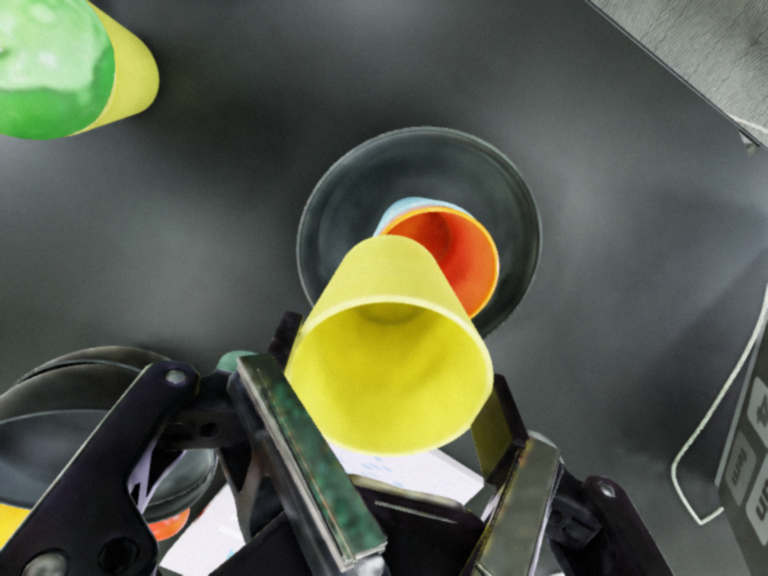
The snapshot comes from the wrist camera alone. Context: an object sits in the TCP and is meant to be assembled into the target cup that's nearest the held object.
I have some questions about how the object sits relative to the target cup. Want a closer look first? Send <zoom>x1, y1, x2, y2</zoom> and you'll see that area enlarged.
<zoom>140, 40, 550, 450</zoom>
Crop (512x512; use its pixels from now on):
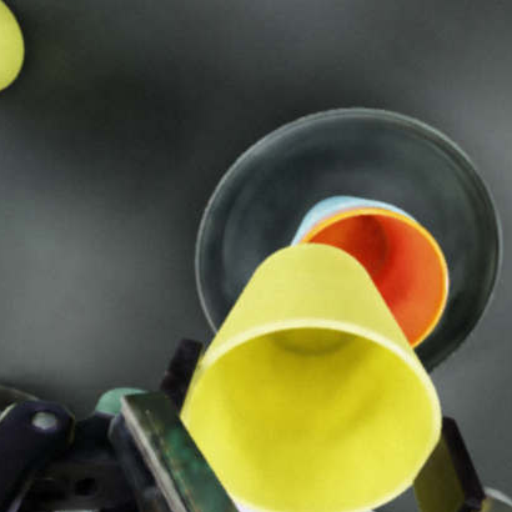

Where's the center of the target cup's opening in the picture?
(366, 292)

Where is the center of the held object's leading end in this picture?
(310, 300)

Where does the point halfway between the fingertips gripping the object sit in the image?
(312, 387)

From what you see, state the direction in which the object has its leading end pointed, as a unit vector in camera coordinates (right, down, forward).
[0.01, -0.49, 0.87]

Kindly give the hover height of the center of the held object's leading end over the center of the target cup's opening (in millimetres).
17.9 mm

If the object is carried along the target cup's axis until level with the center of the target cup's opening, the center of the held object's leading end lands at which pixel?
(308, 287)

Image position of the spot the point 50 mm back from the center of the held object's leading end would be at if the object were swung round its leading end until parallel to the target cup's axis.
(320, 351)

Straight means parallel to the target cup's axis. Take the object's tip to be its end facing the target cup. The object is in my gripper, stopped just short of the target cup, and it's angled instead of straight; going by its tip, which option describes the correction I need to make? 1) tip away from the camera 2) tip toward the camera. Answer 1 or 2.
1

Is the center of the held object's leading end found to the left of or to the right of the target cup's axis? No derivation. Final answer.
left

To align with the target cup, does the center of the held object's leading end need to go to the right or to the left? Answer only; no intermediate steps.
right

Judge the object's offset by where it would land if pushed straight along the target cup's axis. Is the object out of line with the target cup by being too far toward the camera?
Yes

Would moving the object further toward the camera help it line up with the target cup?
No

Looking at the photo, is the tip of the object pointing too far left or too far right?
It's pointing too far right.
